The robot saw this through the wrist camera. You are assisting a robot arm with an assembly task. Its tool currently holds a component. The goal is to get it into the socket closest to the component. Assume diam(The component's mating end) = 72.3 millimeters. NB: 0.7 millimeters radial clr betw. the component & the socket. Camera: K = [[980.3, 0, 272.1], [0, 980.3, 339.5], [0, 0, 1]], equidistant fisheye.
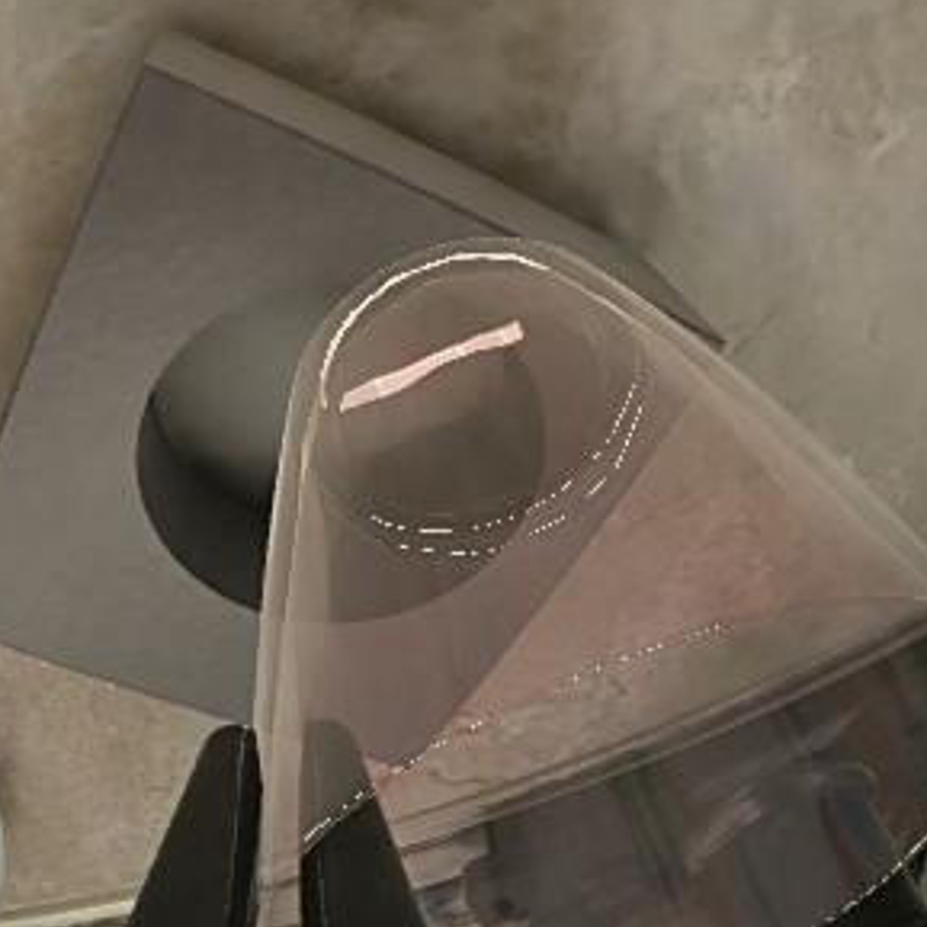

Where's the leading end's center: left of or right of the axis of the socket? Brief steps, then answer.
Leading end at [471, 401], socket at [344, 468]
Gap along the axis ≈ 4.5 mm
Pushed straight in, it lands at [465, 388]
Its miss has a component of 138.8 px right
Scale that way ≈ 5.73 px/mm
Offset = 138.8 / 5.73 = 24.2 mm
=> Right
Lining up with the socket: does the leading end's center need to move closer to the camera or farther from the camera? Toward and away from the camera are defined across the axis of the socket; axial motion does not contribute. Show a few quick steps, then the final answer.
Leading end at [471, 401], socket at [344, 468]
Gap along the axis ≈ 4.5 mm
Pushed straight in, it lands at [465, 388]
Its miss has a component of 44.4 px closer to the camera
Scale that way ≈ 4.87 px/mm
Offset = 44.4 / 4.87 = 9.1 mm
=> Farther
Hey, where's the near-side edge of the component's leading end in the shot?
[434, 242]
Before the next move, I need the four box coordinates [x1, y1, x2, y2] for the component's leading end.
[290, 234, 638, 538]
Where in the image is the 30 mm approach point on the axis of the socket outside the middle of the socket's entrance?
[360, 574]
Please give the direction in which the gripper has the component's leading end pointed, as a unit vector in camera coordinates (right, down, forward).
[-0.07, -0.49, 0.87]
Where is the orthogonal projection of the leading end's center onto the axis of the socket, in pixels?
[346, 482]
